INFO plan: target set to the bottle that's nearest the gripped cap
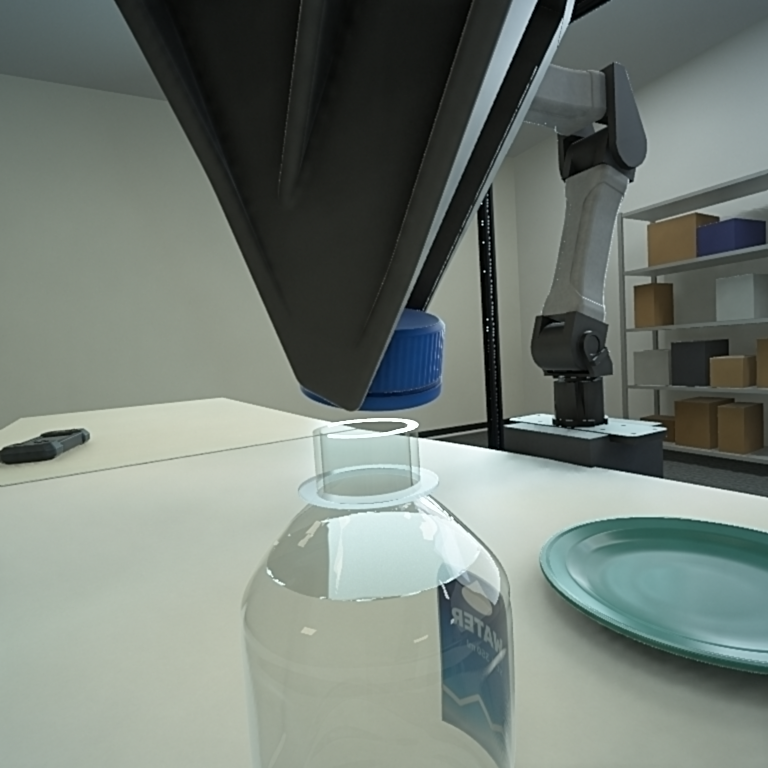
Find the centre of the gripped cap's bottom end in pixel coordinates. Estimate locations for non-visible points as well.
(370,386)

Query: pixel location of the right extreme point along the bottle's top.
(417,423)

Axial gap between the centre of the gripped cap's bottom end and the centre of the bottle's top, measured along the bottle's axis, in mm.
9.6 mm

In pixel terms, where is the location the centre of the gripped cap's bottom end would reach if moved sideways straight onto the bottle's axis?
(362,385)

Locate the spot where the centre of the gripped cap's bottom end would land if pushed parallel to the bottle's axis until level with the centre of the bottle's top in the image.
(373,430)

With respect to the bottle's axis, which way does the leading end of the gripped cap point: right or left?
left

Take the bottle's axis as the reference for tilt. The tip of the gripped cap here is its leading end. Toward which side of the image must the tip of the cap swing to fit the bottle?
Right

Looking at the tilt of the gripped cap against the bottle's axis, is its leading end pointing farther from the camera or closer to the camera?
farther

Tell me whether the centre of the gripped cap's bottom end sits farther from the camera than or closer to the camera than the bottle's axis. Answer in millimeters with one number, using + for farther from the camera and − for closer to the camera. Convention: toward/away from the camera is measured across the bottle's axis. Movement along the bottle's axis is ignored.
-5.4
